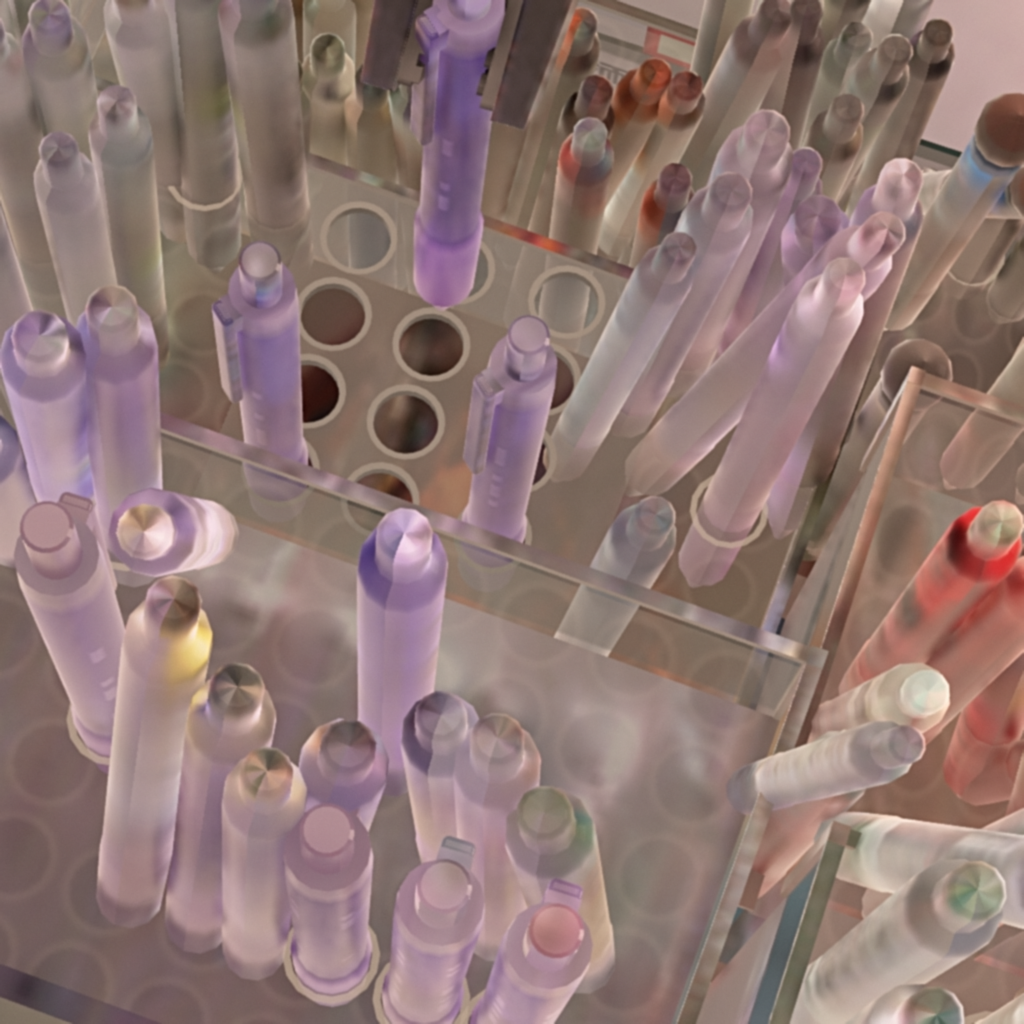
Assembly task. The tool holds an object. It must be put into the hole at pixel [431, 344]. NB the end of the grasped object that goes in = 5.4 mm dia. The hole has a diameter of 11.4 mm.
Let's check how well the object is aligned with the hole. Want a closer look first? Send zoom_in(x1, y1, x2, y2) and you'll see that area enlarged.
zoom_in(330, 240, 510, 420)
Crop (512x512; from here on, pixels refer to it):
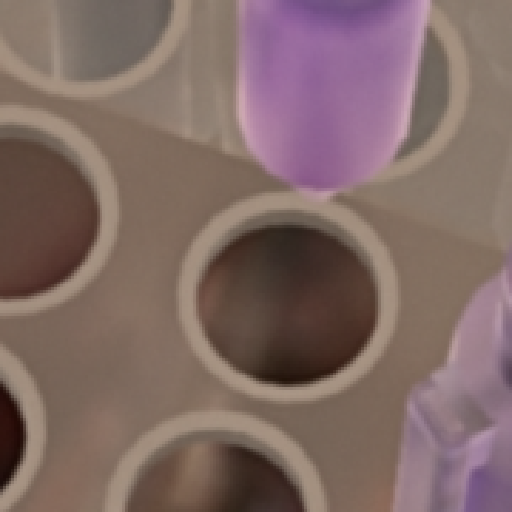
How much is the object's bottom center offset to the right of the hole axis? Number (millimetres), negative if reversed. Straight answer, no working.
1.2
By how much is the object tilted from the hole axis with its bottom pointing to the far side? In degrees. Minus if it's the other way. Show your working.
Bottom at (316, 192)
30 mm back along its center line: (330, 32)
If it were straight, that would be at (330, 29)
The difference has a component of 2.8 px to the near side
At about 16.11 px/mm, that's 2.8 / 16.11 = 0.2 mm
Its tail end leans asin(0.2 / 30) = 0° that way
Answer: 0
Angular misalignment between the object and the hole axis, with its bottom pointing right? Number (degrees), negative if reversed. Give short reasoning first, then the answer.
Bottom at (316, 192)
30 mm back along its center line: (330, 32)
If it were straight, that would be at (330, 29)
The difference has a component of 0.7 px right
At about 17.05 px/mm, that's 0.7 / 17.05 = 0.0 mm
Its tail end leans asin(0.0 / 30) = 0° that way
Answer: 0
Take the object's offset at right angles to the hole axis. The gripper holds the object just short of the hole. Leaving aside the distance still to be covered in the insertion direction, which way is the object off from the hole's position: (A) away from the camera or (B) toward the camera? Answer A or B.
A
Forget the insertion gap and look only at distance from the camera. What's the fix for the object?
Move it toward the camera.
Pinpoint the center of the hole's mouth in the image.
(288, 296)
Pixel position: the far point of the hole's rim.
(296, 208)
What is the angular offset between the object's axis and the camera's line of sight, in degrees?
18
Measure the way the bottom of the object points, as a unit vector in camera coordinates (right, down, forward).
[-0.05, 0.25, 0.97]
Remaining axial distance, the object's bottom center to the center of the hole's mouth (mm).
4.9 mm
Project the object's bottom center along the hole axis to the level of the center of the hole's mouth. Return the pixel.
(313, 217)
